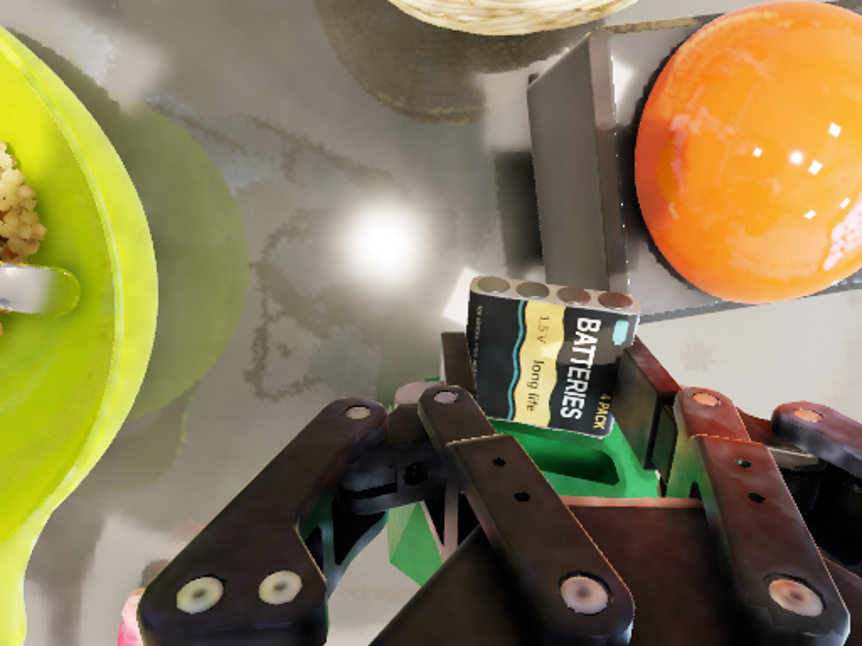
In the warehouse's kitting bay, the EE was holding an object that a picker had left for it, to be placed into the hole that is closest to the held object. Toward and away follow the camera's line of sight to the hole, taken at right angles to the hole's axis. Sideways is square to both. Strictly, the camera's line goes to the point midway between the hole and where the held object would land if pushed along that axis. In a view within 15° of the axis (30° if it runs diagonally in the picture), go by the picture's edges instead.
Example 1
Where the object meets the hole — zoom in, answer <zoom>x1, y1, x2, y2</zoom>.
<zoom>410, 210, 740, 540</zoom>
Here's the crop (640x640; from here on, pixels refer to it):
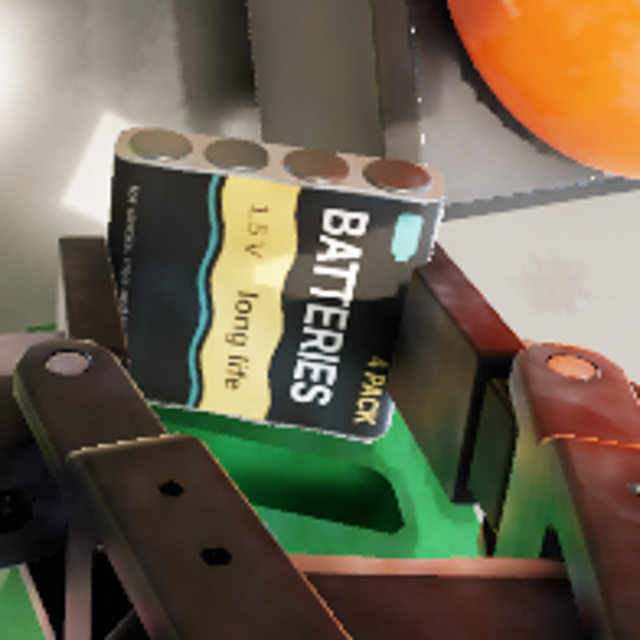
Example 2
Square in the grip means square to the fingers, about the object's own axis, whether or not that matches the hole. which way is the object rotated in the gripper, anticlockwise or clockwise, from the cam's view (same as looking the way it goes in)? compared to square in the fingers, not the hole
clockwise
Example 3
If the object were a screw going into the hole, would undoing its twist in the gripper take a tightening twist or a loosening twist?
It would take a loosening twist of 14 degrees.
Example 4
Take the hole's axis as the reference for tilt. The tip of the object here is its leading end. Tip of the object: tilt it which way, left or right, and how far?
16° to the left
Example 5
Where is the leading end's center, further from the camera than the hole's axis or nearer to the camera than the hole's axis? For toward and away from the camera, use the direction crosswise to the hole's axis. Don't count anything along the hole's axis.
Further
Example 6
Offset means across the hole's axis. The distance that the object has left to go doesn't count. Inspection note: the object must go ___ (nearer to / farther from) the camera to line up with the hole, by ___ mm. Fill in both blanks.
Nearer to, 3.9 mm
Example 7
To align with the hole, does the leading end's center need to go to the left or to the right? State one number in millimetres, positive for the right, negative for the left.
8.8
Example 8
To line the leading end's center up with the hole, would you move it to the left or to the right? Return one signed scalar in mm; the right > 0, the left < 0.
8.8
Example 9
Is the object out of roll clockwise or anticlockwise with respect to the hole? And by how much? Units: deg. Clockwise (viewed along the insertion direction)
14° clockwise
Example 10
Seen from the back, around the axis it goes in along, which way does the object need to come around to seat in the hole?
Counterclockwise
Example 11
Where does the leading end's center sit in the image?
(239, 399)
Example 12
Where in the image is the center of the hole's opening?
(262, 474)
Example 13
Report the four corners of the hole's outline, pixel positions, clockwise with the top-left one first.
(117, 411), (388, 471), (409, 538), (121, 477)
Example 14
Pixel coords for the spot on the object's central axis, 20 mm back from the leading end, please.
(255, 295)
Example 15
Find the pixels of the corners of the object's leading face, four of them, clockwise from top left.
(105, 354), (385, 402), (387, 450), (92, 397)
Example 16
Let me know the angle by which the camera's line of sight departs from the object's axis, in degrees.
51
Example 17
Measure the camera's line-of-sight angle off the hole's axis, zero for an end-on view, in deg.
49
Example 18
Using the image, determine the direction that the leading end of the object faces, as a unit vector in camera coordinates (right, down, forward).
[-0.03, 0.86, 0.51]
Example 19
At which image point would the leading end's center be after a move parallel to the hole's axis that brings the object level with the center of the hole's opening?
(221, 430)
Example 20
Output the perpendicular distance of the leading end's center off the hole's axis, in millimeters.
9.6
